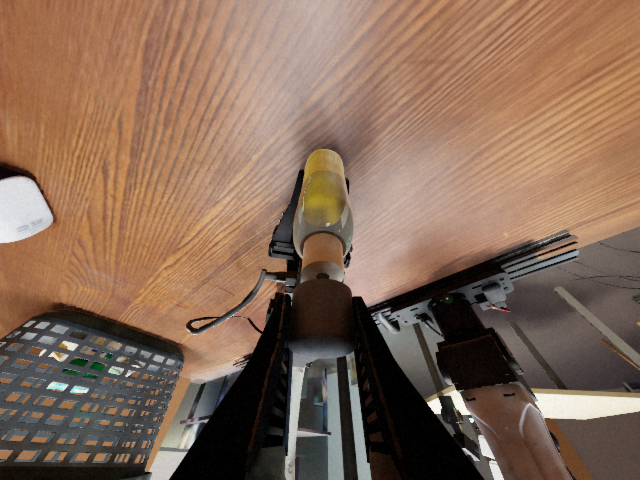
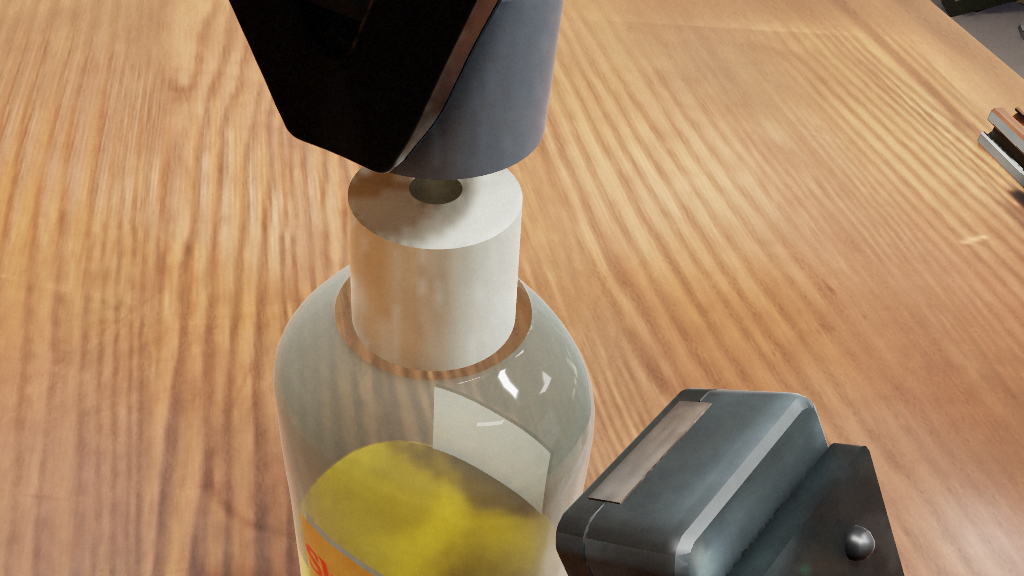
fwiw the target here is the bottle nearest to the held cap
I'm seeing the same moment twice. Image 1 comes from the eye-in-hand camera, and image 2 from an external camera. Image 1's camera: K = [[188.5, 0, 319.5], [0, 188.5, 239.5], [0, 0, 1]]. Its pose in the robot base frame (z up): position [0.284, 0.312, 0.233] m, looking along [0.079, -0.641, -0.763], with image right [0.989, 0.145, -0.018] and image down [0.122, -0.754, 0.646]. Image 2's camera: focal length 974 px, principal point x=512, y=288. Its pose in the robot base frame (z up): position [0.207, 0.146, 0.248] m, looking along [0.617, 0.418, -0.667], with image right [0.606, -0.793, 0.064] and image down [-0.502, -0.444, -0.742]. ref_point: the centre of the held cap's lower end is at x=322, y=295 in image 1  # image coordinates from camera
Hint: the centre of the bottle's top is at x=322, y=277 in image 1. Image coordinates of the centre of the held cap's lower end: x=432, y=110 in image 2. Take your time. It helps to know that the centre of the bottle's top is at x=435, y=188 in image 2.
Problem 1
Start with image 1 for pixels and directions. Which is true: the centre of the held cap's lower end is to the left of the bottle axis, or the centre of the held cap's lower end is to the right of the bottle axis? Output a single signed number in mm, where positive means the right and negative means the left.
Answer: -0.1

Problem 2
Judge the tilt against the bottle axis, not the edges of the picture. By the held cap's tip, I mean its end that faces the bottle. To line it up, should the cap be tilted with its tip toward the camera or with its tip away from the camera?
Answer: Tilt it 3° with its tip away from the camera.

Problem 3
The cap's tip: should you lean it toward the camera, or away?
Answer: away

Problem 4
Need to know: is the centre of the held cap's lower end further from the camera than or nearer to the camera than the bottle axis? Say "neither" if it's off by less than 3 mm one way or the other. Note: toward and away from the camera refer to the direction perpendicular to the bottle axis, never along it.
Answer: neither

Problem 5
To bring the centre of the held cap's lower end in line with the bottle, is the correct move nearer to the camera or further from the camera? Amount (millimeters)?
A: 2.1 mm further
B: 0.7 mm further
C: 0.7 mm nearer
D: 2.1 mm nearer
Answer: B

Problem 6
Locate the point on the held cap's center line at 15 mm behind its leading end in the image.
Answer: x=322, y=323

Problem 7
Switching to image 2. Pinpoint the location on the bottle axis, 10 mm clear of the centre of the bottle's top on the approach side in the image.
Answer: x=436, y=131

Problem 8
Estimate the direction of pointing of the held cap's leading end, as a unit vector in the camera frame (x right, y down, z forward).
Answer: [-0.11, 0.72, 0.68]

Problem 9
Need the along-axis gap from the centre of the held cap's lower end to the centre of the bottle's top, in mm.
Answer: 13.4

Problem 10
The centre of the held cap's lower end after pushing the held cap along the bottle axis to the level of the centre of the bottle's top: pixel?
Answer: x=431, y=187

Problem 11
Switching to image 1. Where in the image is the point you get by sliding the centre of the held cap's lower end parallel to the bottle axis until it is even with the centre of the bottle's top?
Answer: x=322, y=276

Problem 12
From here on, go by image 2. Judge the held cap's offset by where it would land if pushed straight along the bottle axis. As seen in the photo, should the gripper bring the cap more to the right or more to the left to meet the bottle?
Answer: It should bring it more to the right.

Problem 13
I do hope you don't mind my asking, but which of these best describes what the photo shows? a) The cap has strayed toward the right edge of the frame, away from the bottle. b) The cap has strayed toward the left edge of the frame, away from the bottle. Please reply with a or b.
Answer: b
